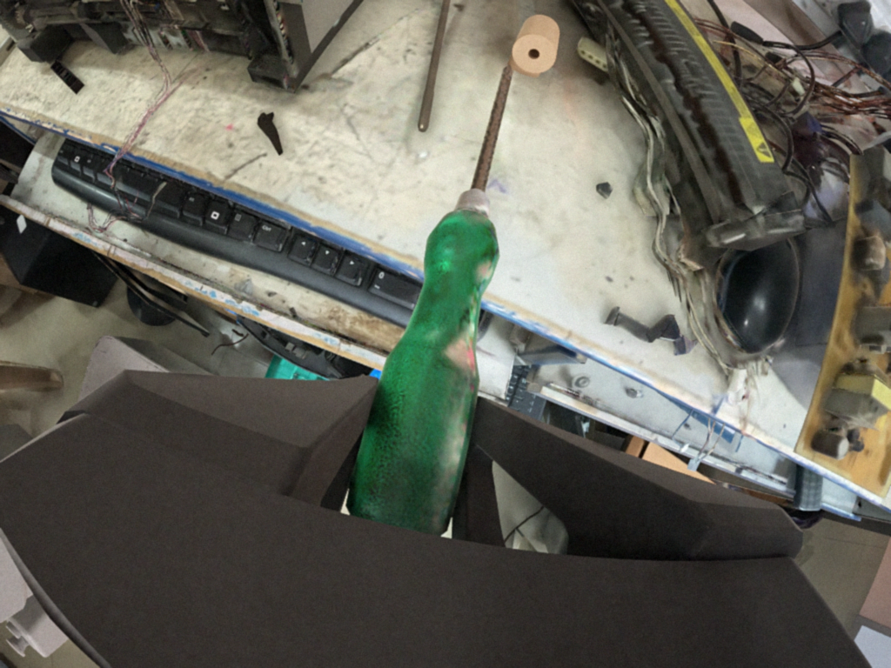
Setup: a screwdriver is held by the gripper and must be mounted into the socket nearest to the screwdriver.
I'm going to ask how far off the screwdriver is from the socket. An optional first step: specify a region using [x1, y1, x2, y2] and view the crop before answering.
[450, 30, 550, 130]
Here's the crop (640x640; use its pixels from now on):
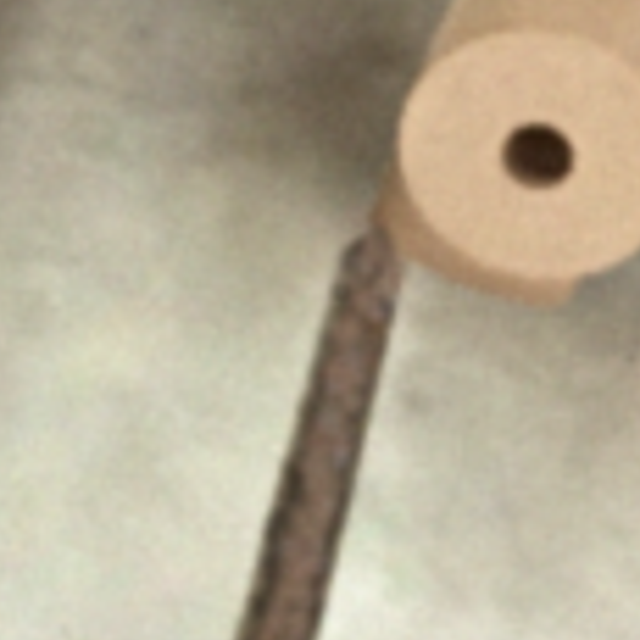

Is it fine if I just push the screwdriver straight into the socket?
Not yet. Swing the screwdriver's tail end 3.7° left and 5.5° closer to the camera, pivoting on its leading end. Shift the screwdriver 9.1 mm right and 3.4 mm closer to the camera. Then push it straight in.
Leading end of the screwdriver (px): [378, 233]
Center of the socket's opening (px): [537, 156]
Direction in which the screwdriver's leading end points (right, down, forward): [0.21, -0.89, 0.41]
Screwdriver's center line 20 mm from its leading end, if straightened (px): [336, 332]
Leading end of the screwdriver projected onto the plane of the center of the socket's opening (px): [413, 152]
